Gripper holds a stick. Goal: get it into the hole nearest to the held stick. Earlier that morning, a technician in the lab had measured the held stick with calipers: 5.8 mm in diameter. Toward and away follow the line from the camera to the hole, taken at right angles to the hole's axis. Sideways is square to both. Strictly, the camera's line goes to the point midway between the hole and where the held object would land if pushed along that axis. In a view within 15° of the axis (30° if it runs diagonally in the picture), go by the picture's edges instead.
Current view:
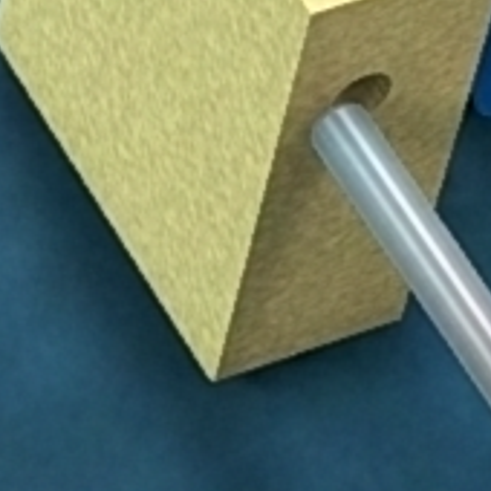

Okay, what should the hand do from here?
Swing the stick's tail end 4.2° away from the camera, pivoting on its leading end. Shift the stick 3.2 mm right and 2.4 mm away from the camera. Then guide it straight in.
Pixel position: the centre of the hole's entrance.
[360, 97]
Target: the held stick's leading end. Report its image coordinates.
[335, 121]
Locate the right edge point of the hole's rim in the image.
[390, 77]
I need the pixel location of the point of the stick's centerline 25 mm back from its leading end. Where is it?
[462, 308]
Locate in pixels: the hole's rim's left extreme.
[331, 117]
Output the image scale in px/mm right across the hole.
10.6
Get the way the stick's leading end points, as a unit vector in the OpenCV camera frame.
[-0.42, -0.69, 0.60]
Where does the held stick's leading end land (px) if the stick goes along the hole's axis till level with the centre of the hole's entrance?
[325, 106]
